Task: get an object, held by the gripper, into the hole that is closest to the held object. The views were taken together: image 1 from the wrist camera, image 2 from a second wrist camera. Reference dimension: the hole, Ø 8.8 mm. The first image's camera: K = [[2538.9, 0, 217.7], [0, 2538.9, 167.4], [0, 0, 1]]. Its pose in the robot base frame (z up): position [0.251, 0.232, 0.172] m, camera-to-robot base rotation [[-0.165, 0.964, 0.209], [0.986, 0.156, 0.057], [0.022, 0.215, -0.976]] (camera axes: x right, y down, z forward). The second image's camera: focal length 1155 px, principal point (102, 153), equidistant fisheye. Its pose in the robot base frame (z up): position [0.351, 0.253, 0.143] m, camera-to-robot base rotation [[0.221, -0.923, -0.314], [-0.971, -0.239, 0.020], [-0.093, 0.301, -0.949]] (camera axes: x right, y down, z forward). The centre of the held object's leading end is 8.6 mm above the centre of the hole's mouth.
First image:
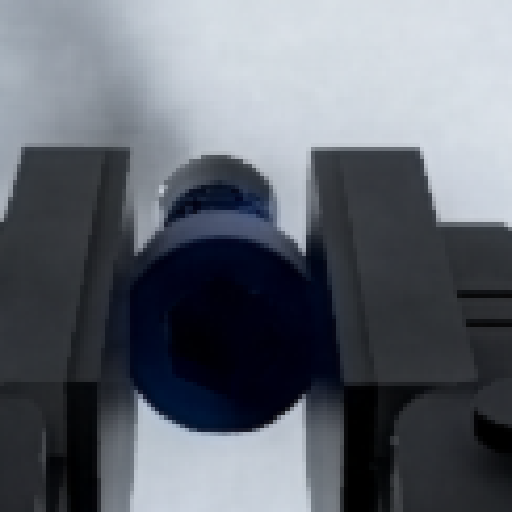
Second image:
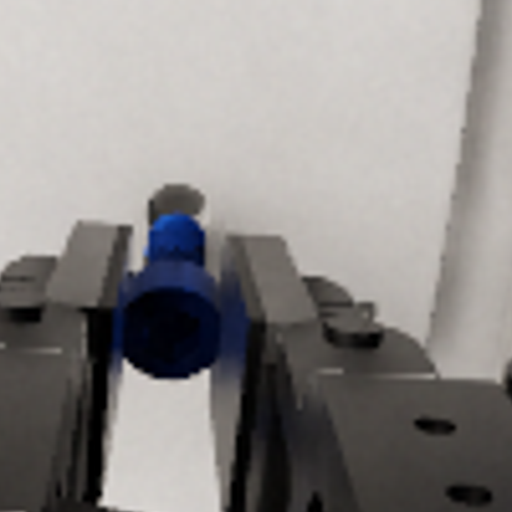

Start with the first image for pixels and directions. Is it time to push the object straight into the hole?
Yes. It's lined up and straight, so guide it straight in.
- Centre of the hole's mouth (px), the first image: (216, 214)
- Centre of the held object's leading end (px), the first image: (217, 237)
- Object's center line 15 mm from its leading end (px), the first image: (220, 286)
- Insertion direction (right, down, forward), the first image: [-0.02, -0.22, 0.98]
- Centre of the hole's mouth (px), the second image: (178, 213)
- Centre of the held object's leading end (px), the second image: (176, 238)
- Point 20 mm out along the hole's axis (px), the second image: (173, 268)
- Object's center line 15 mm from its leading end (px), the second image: (173, 286)
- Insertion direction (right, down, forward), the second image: [0.09, -0.30, 0.95]
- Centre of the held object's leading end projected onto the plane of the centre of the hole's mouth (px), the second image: (178, 216)
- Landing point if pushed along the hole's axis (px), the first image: (215, 209)
